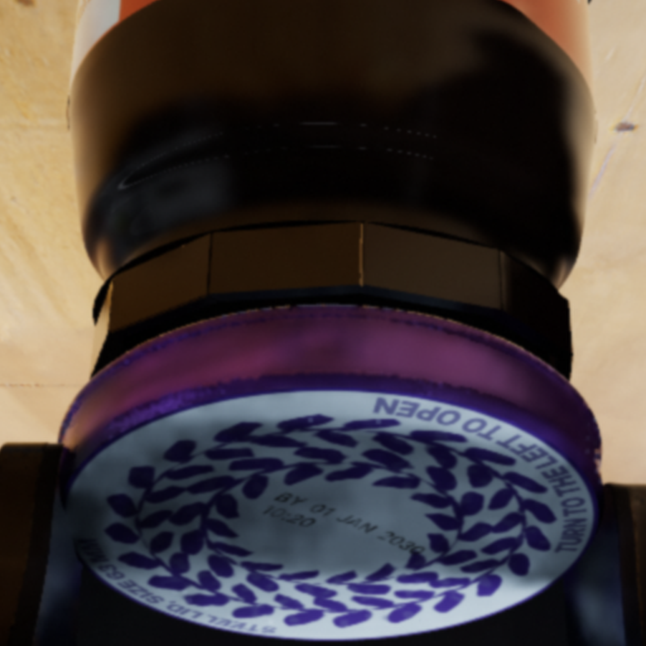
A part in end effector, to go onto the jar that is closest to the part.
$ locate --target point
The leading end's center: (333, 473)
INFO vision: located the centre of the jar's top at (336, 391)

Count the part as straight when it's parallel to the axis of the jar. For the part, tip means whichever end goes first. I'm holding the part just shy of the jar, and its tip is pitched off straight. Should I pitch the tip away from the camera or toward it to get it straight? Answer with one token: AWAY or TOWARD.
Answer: TOWARD

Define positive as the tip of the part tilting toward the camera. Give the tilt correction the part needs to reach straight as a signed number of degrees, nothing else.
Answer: 15

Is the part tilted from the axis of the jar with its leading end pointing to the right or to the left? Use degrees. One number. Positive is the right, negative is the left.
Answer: 0
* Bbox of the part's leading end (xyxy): [58, 301, 599, 585]
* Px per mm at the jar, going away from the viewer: 2.8
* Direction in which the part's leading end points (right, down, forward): [-0.03, -0.82, 0.58]
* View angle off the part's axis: 59°
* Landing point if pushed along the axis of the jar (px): (334, 399)
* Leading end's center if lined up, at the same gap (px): (334, 467)
